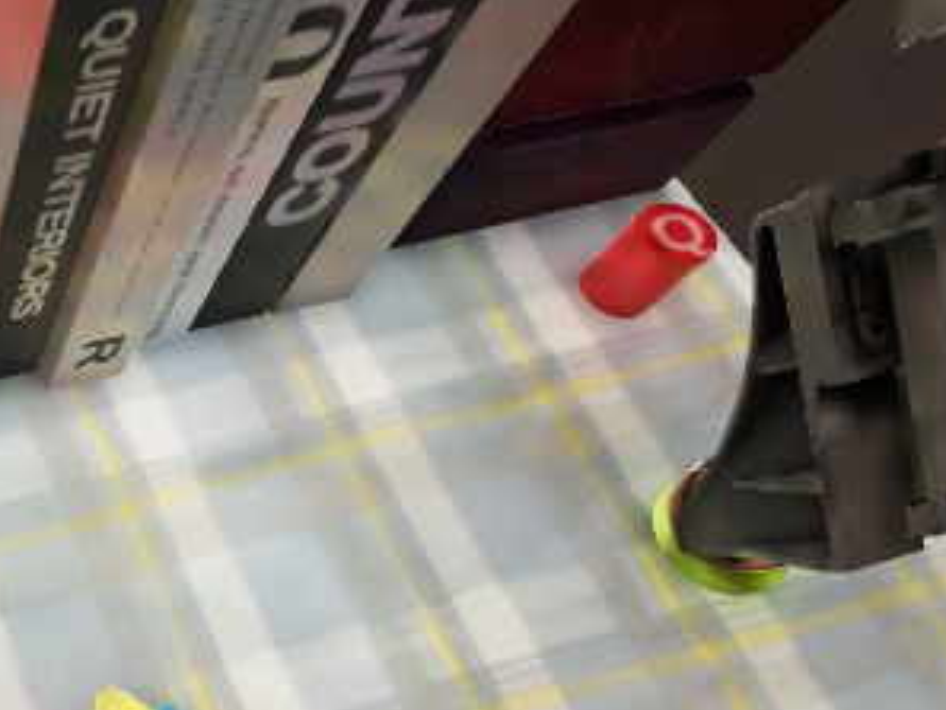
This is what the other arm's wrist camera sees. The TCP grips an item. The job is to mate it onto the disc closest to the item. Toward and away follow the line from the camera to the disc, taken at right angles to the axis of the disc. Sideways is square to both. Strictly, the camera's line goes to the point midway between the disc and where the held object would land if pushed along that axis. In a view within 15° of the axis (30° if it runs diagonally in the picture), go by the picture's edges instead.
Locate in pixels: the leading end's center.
[740, 515]
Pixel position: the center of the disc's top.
[729, 529]
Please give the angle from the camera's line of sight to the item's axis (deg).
42.6
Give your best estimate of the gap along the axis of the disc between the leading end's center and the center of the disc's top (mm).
4.5
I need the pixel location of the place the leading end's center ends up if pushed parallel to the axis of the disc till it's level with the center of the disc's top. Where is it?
[728, 521]
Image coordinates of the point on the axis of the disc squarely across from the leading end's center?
[741, 522]
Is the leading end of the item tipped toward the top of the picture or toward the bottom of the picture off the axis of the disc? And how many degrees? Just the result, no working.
3.2° up
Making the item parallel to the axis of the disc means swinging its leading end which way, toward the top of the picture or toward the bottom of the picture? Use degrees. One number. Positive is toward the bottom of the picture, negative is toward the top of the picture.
3.2
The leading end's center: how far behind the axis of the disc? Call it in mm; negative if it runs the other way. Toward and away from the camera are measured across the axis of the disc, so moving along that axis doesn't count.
1.9
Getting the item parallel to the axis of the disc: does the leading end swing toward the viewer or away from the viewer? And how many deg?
10.3° toward
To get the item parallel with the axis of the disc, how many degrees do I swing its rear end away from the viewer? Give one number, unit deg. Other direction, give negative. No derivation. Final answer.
10.3
